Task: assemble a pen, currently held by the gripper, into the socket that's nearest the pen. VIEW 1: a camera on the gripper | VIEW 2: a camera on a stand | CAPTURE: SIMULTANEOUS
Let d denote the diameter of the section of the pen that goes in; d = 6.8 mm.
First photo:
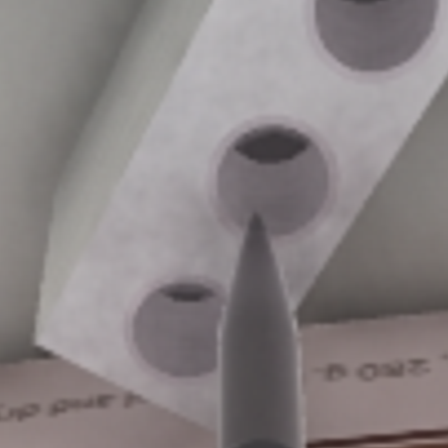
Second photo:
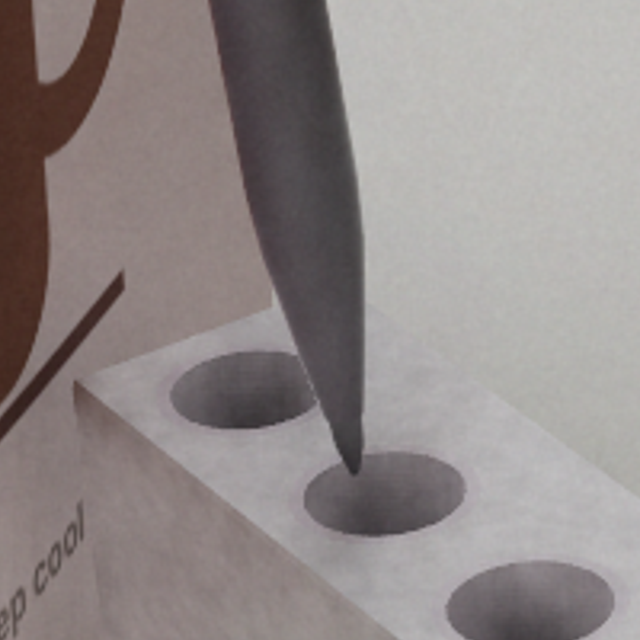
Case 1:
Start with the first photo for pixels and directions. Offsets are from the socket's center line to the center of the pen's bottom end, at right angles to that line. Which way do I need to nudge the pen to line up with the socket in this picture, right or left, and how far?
Right, 1.8 mm
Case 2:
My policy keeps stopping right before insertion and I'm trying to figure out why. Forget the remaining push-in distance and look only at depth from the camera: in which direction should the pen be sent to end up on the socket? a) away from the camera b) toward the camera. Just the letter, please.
b
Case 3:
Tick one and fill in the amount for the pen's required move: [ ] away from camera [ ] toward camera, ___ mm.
Toward camera, 3.4 mm
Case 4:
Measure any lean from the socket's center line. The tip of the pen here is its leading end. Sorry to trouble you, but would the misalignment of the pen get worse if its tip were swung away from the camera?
No
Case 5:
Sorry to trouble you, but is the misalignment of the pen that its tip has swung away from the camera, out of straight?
No
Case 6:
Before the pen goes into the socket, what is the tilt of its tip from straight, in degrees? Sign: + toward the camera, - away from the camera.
+5°
